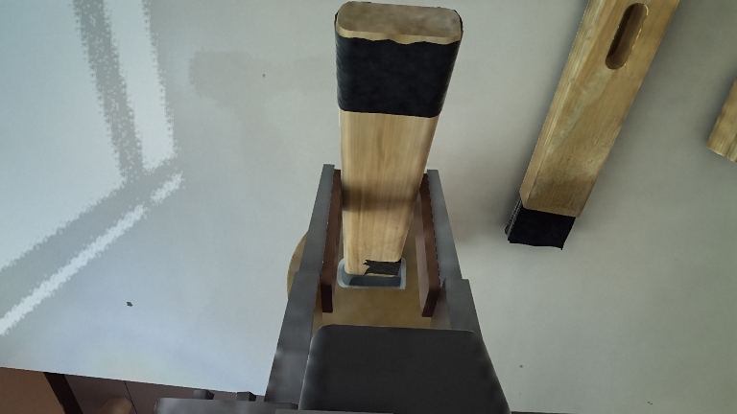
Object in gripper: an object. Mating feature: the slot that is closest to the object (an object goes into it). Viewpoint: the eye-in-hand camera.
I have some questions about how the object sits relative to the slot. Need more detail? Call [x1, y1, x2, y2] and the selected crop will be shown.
[310, 120, 500, 310]
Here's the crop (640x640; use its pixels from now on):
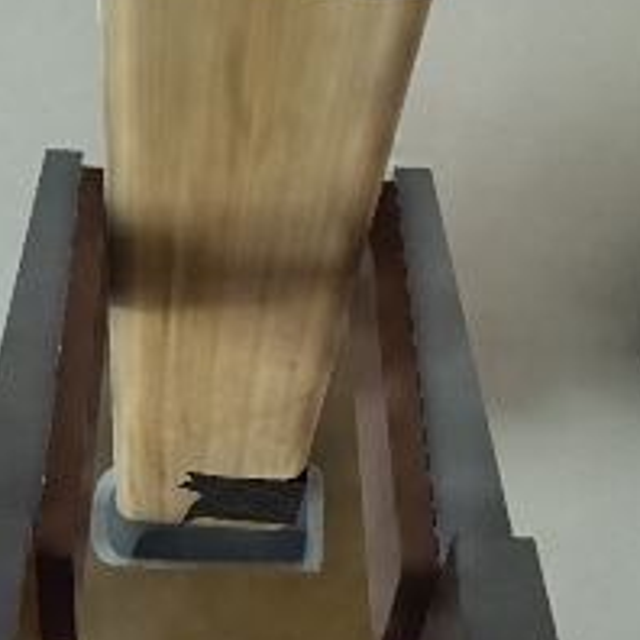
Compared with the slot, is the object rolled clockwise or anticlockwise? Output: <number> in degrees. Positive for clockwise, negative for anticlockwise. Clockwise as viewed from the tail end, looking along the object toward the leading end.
0
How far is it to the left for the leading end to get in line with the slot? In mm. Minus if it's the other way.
0
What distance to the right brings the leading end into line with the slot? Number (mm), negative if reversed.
0
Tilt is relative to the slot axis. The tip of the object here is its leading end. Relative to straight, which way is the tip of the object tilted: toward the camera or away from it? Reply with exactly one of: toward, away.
away
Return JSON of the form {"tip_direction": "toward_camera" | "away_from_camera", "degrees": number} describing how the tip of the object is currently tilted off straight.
{"tip_direction": "away_from_camera", "degrees": 4}
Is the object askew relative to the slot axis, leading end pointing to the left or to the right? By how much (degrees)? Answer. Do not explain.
left, 7 degrees
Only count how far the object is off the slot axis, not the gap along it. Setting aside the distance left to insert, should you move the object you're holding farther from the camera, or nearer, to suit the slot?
Nearer
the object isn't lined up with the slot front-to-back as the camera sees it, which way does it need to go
forward, toward the camera
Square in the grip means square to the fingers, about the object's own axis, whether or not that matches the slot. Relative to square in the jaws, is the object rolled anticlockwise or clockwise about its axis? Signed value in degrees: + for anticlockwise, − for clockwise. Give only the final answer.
-1
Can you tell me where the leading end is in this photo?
[204, 495]
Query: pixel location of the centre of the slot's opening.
[206, 514]
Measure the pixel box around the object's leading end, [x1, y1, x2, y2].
[116, 459, 291, 533]
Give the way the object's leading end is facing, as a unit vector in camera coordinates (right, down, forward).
[-0.04, 0.50, 0.87]
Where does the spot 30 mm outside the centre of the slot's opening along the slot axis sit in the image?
[184, 423]
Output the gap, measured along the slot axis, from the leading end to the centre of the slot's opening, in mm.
3 mm
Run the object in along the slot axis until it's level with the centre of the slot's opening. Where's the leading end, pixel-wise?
[206, 504]
